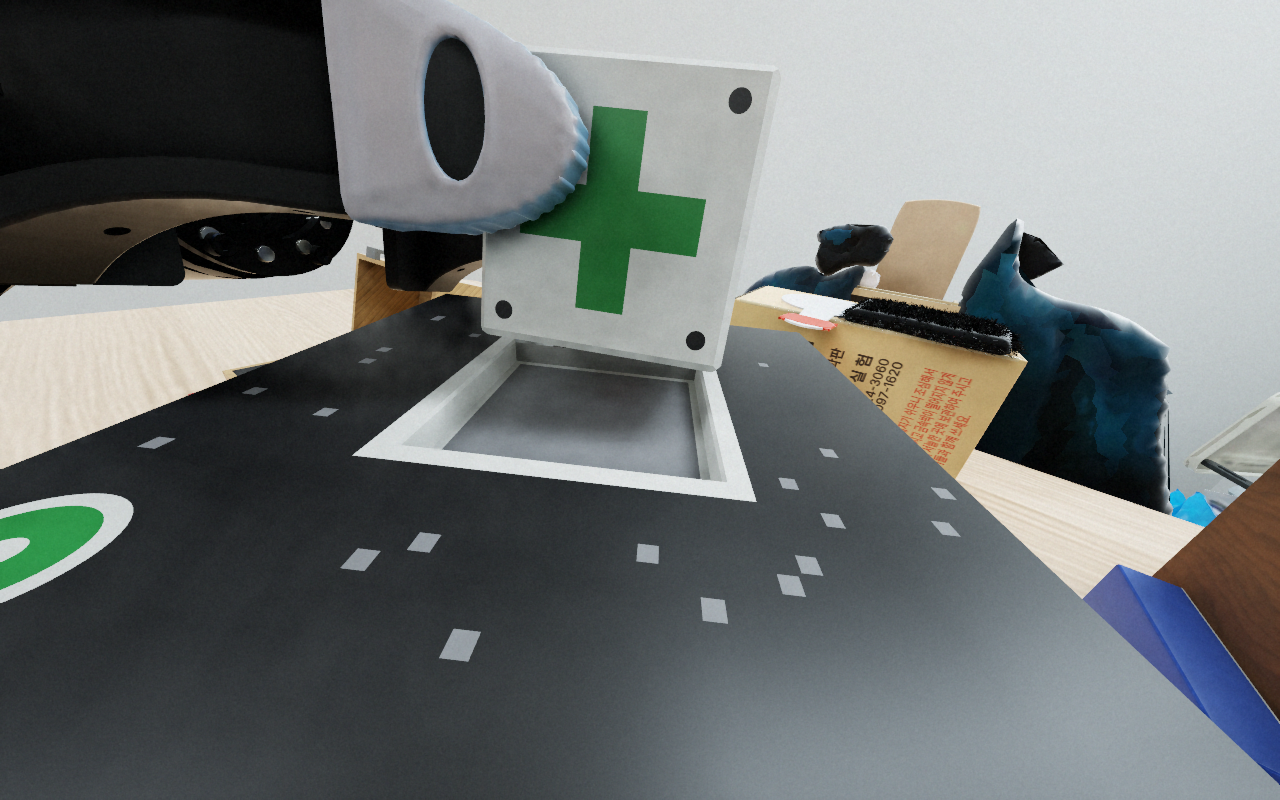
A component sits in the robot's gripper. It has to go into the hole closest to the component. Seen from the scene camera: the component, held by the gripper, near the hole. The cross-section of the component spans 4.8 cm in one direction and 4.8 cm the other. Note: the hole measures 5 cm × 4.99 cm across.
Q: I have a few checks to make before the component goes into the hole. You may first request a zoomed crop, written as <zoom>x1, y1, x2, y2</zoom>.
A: <zoom>220, 0, 840, 620</zoom>
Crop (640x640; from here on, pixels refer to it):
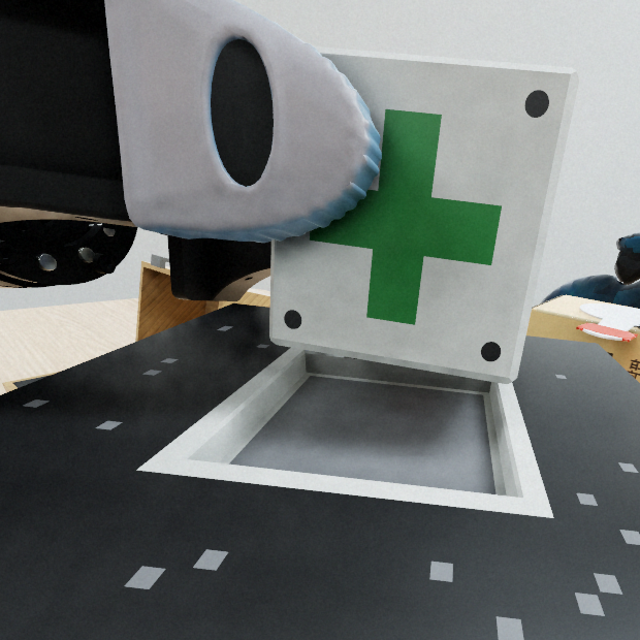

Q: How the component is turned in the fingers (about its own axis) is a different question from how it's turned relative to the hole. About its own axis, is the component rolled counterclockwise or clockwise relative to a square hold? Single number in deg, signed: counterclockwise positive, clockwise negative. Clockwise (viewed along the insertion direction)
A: 1

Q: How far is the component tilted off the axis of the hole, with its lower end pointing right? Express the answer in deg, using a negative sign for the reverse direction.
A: -3

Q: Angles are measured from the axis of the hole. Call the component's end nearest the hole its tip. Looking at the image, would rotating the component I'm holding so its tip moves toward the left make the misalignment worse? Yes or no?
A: Yes

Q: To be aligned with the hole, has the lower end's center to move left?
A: yes

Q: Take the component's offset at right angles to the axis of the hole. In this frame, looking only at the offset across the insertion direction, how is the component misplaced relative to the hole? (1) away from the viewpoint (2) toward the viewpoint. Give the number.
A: 1

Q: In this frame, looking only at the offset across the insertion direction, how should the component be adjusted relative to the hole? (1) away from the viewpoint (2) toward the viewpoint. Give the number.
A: 2

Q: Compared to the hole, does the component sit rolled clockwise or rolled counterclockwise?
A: clockwise

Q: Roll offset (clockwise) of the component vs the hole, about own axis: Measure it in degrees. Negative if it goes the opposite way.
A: 7

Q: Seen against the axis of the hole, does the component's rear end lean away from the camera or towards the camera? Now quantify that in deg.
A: away, 11°

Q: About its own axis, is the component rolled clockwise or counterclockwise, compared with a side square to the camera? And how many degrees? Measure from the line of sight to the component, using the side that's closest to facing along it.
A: clockwise, 11°

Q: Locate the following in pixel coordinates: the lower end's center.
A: (412, 350)

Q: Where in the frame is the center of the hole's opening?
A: (381, 402)

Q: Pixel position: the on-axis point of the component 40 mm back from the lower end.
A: (436, 165)

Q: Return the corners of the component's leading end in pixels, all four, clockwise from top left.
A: (264, 344), (352, 329), (507, 354), (515, 387)

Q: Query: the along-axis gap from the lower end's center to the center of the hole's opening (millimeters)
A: 5.0 mm

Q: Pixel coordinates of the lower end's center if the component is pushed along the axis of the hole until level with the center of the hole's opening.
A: (411, 369)
